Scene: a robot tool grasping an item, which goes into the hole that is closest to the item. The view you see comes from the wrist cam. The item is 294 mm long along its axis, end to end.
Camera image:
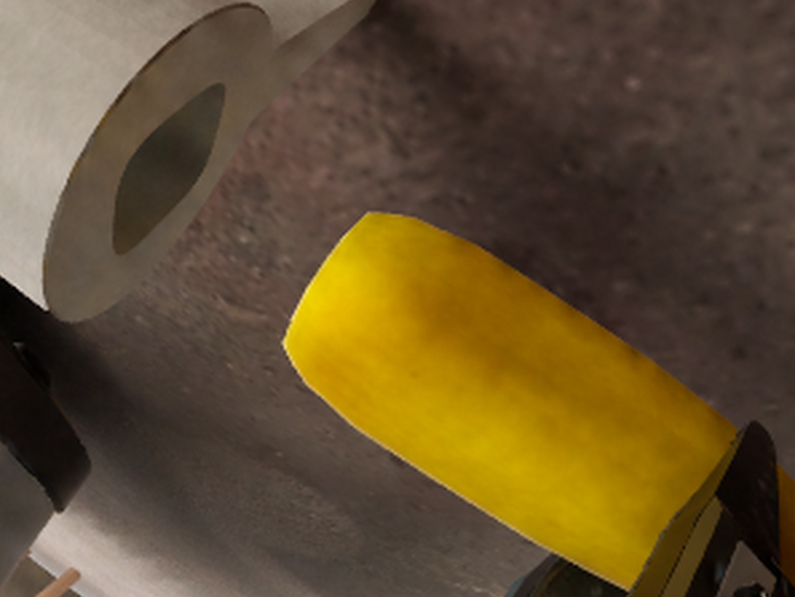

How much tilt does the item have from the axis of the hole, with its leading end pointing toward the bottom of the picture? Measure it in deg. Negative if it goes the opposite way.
0
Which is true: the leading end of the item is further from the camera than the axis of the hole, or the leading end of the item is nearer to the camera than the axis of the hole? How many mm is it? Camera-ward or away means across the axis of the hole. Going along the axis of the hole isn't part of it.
9.7 mm nearer
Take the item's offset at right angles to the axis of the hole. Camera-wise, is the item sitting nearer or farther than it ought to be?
nearer
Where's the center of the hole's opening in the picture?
(169, 169)
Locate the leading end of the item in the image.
(319, 275)
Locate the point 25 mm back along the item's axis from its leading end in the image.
(447, 358)
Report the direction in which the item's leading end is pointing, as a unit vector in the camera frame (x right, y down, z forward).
[-0.84, -0.54, -0.06]
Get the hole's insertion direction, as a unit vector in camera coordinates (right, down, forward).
[-0.84, -0.54, -0.06]
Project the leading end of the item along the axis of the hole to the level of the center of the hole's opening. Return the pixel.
(150, 164)
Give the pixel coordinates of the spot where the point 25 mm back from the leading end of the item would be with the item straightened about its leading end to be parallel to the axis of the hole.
(447, 358)
